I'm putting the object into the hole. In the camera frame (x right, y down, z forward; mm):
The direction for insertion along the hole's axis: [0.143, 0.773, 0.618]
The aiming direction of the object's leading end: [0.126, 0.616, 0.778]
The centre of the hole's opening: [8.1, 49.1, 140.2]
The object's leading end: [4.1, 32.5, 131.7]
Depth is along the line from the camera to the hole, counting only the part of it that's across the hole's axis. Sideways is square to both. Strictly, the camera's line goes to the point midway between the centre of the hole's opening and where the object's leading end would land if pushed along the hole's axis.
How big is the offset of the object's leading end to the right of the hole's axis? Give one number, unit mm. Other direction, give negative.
-0.8
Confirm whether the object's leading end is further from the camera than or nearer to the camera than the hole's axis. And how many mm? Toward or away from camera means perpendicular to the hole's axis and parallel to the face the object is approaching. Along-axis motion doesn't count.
further, 3.9 mm
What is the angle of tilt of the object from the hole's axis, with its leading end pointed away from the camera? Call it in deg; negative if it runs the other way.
13
